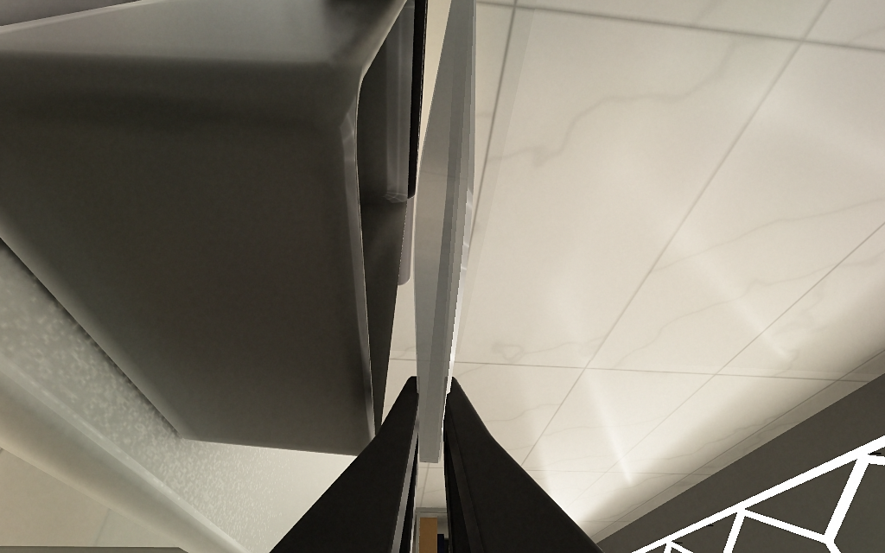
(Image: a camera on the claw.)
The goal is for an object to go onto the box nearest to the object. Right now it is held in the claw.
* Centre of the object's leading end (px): [441, 193]
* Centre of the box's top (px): [399, 186]
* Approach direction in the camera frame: [-1.00, -0.06, -0.07]
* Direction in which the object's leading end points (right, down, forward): [-1.00, -0.07, 0.01]
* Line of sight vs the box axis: 87°
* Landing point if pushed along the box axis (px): [398, 189]
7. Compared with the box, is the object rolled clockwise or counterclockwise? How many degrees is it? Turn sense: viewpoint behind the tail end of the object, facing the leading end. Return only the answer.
7° counterclockwise
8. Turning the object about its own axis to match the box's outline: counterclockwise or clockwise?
Clockwise
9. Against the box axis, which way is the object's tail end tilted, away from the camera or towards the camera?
Towards
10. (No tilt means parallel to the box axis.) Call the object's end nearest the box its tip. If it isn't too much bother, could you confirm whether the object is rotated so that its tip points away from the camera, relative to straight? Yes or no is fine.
Yes
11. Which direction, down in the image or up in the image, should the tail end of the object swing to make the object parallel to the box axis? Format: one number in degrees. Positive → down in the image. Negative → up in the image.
1
